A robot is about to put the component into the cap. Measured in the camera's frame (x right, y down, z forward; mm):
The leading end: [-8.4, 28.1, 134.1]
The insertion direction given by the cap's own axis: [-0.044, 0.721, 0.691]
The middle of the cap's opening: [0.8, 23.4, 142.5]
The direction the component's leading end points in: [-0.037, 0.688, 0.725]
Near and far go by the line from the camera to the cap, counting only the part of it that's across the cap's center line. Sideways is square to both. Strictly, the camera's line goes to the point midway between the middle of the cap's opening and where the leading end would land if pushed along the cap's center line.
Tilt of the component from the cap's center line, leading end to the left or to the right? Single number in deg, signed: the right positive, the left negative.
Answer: 0.4

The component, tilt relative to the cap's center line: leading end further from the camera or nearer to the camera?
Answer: further

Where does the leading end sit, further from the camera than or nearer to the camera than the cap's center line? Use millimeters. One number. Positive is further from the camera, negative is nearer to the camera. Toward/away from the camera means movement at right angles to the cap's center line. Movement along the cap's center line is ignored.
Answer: -10

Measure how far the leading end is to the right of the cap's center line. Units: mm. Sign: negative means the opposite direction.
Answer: -9
